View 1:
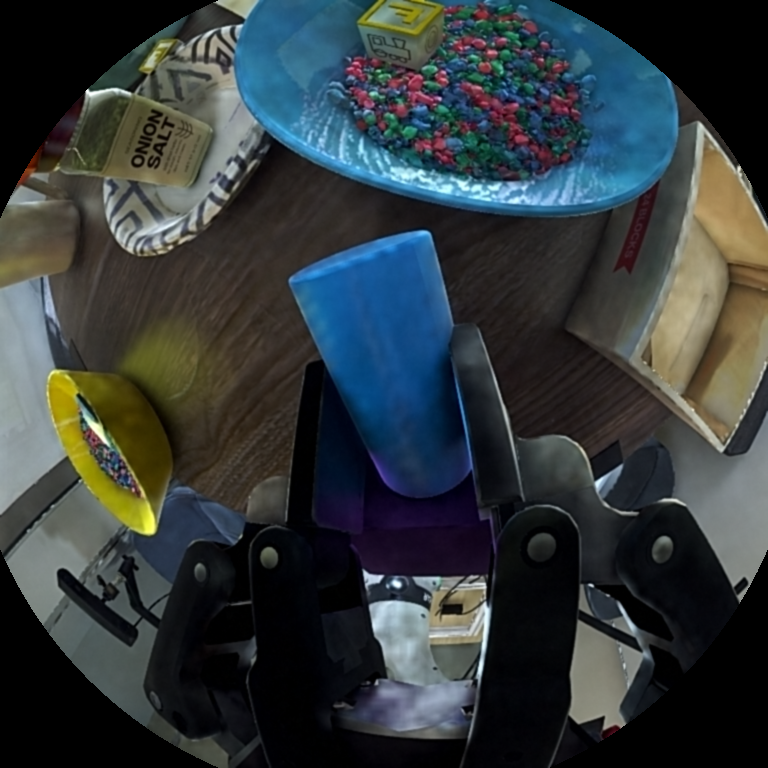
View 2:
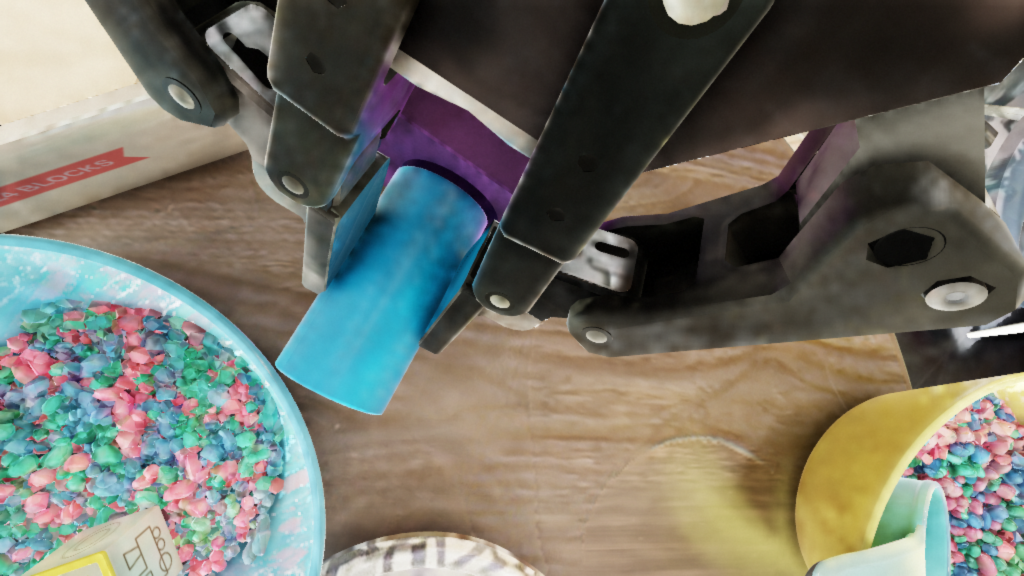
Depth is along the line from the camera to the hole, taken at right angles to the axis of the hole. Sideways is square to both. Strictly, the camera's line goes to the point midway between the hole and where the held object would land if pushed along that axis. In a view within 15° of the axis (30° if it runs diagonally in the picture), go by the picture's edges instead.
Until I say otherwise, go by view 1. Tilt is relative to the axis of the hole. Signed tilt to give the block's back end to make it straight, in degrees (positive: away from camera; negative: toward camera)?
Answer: -3°
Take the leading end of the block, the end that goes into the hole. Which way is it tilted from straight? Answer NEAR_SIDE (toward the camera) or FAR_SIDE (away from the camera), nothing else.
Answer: NEAR_SIDE
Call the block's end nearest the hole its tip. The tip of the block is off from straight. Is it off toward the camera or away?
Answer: toward
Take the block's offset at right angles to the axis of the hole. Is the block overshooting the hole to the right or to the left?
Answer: right
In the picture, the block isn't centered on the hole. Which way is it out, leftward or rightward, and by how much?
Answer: Rightward, 0.8 mm
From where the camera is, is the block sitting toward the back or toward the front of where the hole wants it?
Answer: front
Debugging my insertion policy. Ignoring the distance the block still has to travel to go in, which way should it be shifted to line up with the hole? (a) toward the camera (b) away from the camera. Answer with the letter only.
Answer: b
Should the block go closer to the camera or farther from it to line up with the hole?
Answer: Farther
